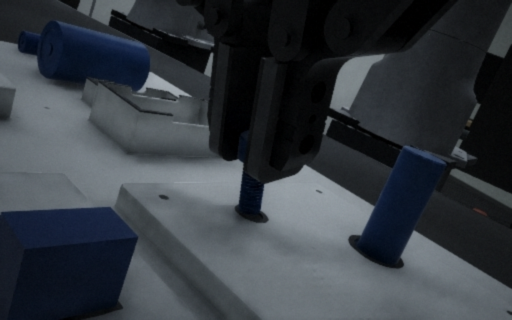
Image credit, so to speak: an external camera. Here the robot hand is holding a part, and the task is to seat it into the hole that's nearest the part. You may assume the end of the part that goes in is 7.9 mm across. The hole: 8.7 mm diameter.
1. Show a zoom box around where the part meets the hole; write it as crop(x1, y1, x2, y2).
crop(210, 140, 310, 240)
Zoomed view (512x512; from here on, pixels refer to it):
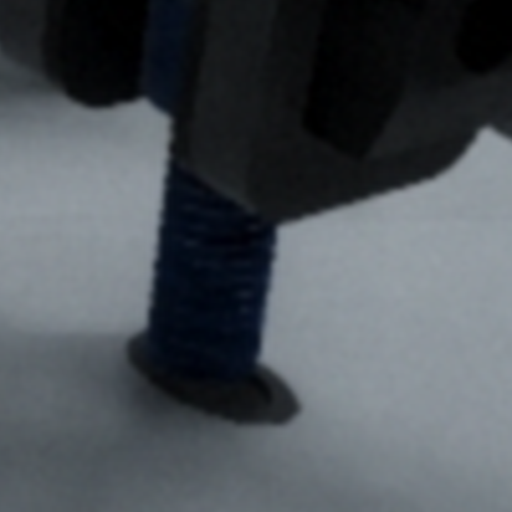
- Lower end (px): [201, 357]
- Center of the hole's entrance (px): [213, 375]
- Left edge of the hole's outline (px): [153, 352]
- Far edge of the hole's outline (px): [221, 353]
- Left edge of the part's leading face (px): [144, 345]
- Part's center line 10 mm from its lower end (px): [218, 229]
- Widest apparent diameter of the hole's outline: 128 px
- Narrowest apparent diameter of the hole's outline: 47 px
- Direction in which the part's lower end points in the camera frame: [-0.12, 0.89, 0.43]
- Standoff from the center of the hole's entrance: 1.5 mm
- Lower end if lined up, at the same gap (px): [220, 357]
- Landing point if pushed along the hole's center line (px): [193, 376]
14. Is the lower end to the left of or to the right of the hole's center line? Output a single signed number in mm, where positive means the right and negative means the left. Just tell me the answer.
-1.2
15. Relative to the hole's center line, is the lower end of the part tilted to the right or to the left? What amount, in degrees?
Right, 11.7 deg
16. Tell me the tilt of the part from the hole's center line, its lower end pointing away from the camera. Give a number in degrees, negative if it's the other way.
11.3
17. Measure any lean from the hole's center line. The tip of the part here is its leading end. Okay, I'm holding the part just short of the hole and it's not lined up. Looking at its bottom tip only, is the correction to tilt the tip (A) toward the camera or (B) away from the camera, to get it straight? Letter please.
A
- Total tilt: 16.2 deg
